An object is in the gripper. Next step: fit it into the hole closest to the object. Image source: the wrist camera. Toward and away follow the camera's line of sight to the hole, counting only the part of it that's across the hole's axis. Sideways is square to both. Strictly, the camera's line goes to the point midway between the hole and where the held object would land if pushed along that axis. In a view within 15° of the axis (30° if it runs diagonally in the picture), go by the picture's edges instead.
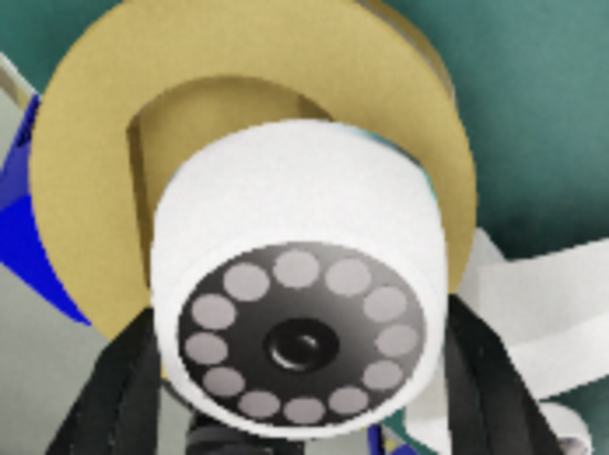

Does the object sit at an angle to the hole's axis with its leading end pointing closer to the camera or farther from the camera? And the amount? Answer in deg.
2° closer

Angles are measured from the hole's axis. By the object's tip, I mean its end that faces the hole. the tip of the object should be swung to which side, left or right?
right

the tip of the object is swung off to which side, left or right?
left
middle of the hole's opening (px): (234, 213)
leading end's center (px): (301, 272)
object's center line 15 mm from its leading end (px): (301, 308)
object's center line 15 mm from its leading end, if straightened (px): (291, 301)
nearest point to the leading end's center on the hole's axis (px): (208, 251)
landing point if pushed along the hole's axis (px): (314, 231)
